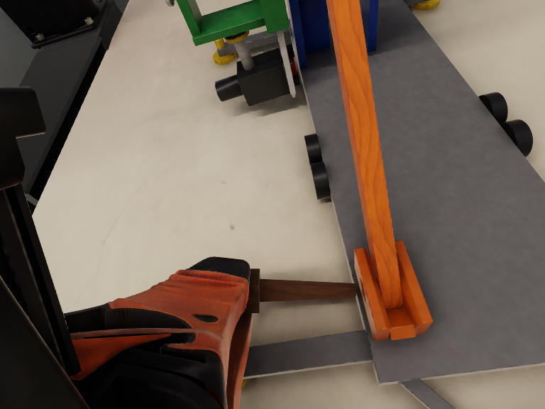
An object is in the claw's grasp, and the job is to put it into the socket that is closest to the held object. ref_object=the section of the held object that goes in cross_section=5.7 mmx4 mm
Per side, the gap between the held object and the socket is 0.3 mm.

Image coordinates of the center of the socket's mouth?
(363, 289)

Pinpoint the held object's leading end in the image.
(355, 290)

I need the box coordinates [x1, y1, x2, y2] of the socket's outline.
[360, 277, 366, 302]

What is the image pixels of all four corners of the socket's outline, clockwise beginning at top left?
(360, 277), (362, 283), (366, 302), (363, 295)

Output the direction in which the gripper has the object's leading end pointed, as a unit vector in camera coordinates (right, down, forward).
[1.00, 0.00, -0.02]

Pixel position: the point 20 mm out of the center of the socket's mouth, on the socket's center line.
(316, 298)

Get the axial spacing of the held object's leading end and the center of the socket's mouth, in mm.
3.3 mm

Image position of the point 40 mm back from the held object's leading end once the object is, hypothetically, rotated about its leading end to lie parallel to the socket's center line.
(263, 307)

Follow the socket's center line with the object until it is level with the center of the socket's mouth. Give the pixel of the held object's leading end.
(363, 289)

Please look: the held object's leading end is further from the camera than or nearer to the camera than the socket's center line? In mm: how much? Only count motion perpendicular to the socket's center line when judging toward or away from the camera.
Can't tell exactly from this view: somewhere between 6.0 mm nearer and 15.0 mm further. A closer look or another angle would help.

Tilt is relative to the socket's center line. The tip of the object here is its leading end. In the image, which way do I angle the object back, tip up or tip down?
Tip up

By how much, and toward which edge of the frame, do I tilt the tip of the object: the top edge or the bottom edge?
10° toward the top edge

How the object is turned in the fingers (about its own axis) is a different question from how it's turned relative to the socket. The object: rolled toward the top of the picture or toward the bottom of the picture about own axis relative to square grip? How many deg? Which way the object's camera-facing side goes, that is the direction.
Can't tell exactly from this view: probably between 25° up and 8° down. A closer look or another angle would help.

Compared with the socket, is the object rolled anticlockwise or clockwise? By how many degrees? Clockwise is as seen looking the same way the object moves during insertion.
Hard to tell from this view: probably between 10° clockwise and 23° anticlockwise. A closer look or another angle would help.

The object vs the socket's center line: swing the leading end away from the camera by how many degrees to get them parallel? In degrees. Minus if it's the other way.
-10

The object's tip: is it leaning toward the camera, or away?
away
